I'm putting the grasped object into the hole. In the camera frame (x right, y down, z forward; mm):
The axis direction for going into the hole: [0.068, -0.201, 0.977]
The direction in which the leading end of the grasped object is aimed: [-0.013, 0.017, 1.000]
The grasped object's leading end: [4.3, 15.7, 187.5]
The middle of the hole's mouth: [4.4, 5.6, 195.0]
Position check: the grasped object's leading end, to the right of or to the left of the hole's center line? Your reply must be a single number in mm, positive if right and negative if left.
+0.6

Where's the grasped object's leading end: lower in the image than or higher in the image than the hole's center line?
Lower

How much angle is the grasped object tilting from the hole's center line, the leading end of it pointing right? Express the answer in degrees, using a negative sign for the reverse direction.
-5

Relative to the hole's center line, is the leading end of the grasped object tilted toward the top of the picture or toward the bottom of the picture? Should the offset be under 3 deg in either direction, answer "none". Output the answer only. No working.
Down
